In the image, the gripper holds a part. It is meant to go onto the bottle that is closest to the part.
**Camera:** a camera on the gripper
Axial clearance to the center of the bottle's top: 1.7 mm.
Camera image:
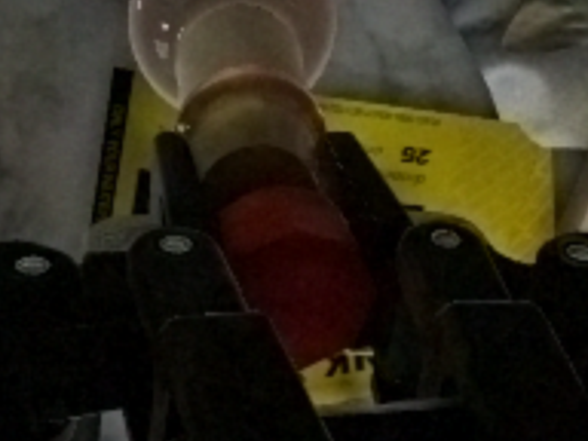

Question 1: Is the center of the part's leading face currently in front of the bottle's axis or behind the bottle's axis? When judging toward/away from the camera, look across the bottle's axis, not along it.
behind

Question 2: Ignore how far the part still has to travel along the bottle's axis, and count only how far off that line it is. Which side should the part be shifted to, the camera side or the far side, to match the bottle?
The camera side, 9 mm.

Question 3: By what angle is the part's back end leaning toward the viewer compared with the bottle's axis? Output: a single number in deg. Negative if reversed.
+0.5

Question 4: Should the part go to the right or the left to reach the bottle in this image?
The left

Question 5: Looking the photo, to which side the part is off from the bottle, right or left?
Right

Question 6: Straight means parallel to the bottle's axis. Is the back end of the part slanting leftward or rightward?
It slants rightward.

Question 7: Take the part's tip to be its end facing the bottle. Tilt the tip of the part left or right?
Right

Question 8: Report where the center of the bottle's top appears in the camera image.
(257, 199)

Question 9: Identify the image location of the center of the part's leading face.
(276, 254)

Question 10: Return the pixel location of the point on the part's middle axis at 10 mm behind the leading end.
(289, 288)

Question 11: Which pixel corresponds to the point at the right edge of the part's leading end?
(350, 237)

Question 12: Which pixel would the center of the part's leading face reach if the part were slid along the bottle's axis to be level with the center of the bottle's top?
(275, 248)

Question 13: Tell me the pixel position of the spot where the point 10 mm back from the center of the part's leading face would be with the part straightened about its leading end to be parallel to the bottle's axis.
(281, 290)
